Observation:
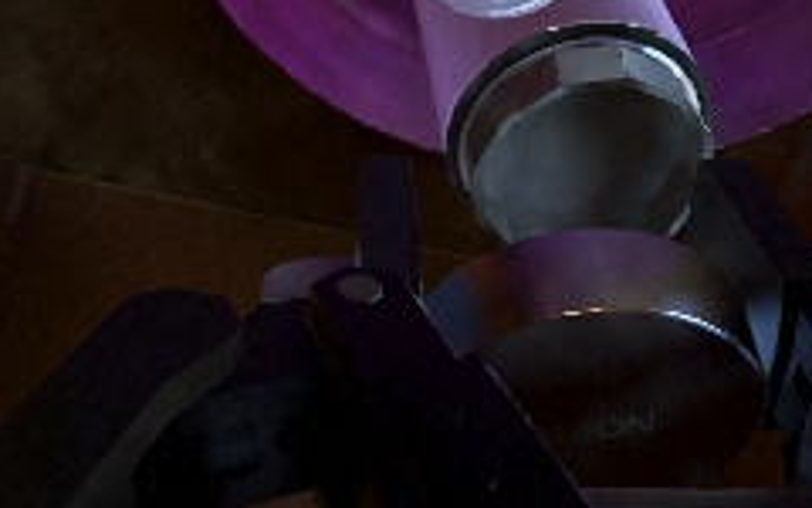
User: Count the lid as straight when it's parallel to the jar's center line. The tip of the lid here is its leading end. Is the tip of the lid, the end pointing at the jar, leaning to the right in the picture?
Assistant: Yes
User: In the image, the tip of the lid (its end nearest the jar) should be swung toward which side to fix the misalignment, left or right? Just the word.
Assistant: left
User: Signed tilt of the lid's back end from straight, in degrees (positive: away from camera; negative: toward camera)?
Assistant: +3.6°
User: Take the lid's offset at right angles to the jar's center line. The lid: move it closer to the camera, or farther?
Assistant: Farther
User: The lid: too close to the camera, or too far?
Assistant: Too close
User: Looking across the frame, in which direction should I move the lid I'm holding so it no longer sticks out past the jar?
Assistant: To the right.
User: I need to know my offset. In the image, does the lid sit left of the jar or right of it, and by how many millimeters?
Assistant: Left of it, 9.8 mm
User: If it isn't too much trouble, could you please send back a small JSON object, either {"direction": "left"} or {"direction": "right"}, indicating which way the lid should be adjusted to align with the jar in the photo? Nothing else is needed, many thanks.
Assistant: {"direction": "right"}
